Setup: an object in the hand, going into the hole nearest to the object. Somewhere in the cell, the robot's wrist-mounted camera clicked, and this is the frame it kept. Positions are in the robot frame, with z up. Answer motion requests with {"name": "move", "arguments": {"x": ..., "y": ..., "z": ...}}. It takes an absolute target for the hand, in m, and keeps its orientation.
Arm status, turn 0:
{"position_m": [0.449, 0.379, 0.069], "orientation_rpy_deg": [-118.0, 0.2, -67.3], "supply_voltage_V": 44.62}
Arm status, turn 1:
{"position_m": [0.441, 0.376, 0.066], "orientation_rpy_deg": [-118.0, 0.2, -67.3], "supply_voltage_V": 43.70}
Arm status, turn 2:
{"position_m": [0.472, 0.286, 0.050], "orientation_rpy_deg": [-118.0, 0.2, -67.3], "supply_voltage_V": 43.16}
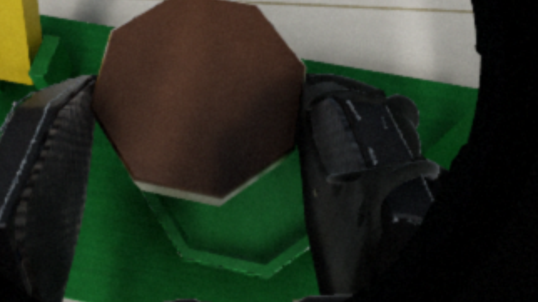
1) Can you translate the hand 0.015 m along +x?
{"name": "move", "arguments": {"x": 0.487, "y": 0.286, "z": 0.050}}
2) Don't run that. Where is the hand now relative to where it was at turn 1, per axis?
[0.031, -0.090, -0.016]
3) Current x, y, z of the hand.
[0.472, 0.286, 0.050]
